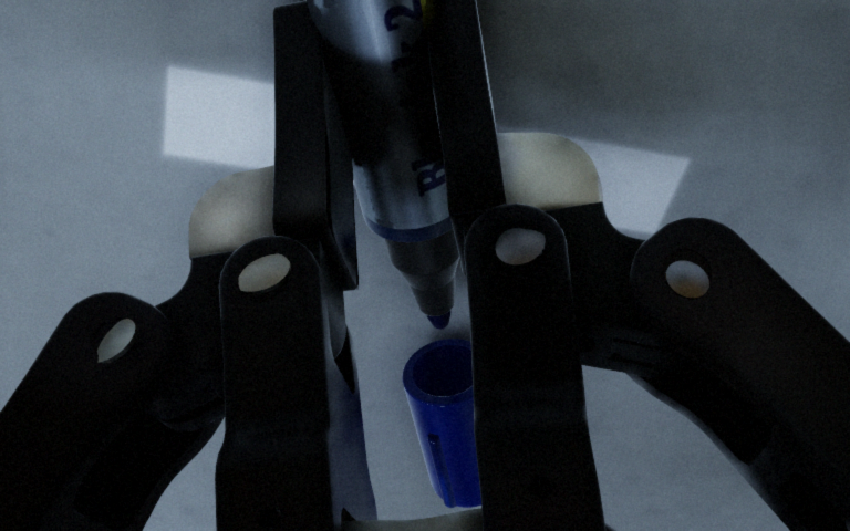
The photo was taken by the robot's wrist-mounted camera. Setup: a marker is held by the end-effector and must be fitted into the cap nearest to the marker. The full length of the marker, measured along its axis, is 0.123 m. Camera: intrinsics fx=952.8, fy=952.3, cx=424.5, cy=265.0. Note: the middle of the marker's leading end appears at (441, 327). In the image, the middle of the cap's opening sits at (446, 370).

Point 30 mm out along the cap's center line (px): (421, 252)
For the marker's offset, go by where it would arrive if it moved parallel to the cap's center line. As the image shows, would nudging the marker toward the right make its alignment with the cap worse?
Yes
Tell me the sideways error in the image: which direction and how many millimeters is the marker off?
Right, 0.7 mm
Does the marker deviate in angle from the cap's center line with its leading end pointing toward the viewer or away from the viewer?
Away
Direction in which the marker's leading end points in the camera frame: [0.15, 0.70, 0.70]
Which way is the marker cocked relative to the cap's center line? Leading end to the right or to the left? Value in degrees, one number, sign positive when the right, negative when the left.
0
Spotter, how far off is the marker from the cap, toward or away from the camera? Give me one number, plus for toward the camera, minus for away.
-2.3 mm
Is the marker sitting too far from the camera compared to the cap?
Yes
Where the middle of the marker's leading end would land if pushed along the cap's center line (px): (448, 360)
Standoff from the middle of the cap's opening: 9.2 mm
